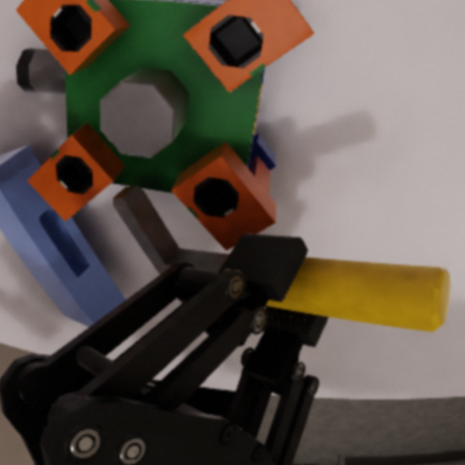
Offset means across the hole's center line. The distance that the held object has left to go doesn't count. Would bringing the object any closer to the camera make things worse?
Yes

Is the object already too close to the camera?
Yes

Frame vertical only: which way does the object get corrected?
Toward the bottom

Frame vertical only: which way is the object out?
Toward the top

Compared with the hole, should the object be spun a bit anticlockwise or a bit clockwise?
clockwise

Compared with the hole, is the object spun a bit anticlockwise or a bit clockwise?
anticlockwise

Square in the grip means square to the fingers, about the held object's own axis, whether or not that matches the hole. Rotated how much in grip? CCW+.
-6°

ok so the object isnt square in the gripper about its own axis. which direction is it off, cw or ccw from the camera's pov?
cw

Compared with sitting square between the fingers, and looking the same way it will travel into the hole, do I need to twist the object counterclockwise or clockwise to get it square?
counterclockwise

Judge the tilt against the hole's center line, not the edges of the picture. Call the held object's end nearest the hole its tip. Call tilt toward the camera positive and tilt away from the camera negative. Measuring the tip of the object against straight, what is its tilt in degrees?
-4°
